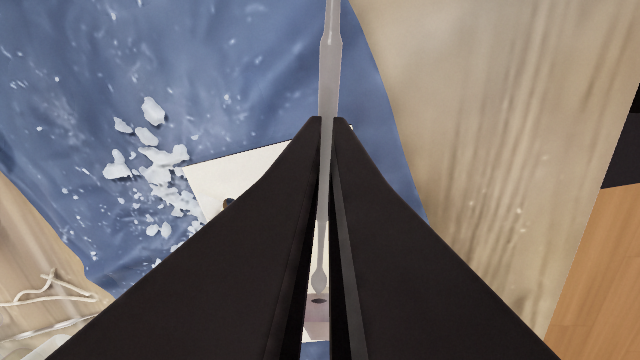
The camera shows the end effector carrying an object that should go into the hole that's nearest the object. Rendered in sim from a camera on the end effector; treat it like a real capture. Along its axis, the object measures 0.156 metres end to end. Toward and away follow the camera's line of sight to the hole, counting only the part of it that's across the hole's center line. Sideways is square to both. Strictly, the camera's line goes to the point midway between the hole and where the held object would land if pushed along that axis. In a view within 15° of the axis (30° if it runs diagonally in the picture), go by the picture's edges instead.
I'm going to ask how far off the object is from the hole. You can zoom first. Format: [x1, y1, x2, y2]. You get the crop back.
[280, 240, 380, 340]
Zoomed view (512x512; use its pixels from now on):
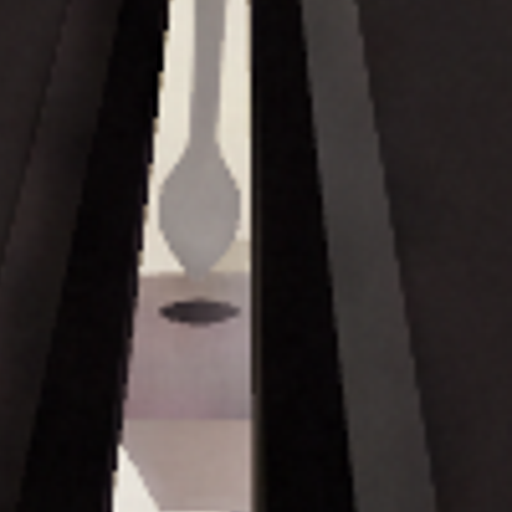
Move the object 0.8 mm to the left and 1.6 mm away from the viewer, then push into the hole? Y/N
No. That move goes the wrong way. Swing the object's tail end 12° to the left and 4° toward the viewer, pivoting on its leading end. Move the object 0.8 mm to the left and 1.6 mm toward the viewer. Then slide it straight in.
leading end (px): (196, 279)
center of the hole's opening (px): (199, 312)
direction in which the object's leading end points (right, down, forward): [-0.03, 0.85, 0.53]
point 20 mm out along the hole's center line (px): (164, 215)
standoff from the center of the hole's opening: 3.2 mm
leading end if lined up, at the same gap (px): (194, 298)
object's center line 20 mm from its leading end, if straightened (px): (160, 177)
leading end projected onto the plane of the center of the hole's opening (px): (200, 293)
